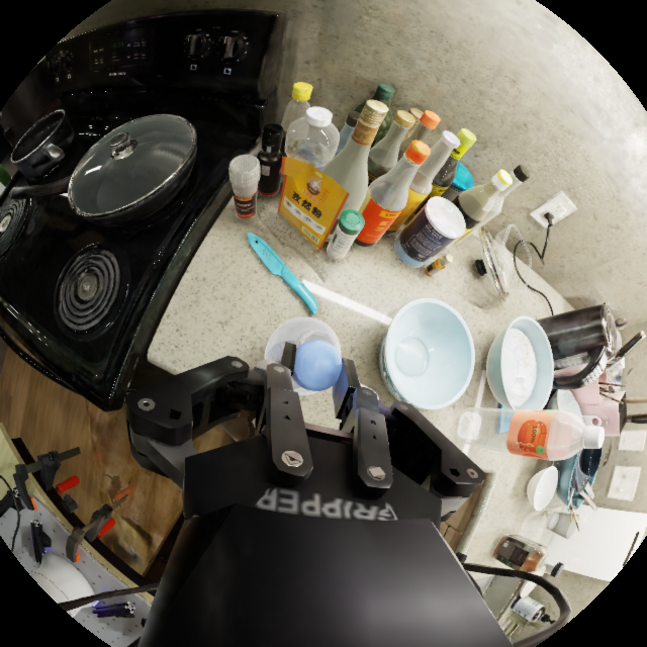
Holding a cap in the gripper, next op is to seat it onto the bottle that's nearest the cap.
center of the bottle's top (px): [318, 346]
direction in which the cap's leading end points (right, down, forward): [-0.18, 0.19, 0.97]
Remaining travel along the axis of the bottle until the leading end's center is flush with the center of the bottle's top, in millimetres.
Hard to tell from nearly end-on: about 8 to 29 mm. A side view would settle it.
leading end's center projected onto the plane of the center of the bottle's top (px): [308, 367]
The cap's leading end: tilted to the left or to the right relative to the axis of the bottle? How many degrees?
right, 1.9 degrees
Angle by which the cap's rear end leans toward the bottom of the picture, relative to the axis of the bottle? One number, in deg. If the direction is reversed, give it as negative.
1.4
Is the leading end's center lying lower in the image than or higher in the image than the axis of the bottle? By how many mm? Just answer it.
lower, 16 mm
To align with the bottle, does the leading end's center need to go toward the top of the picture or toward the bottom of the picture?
up
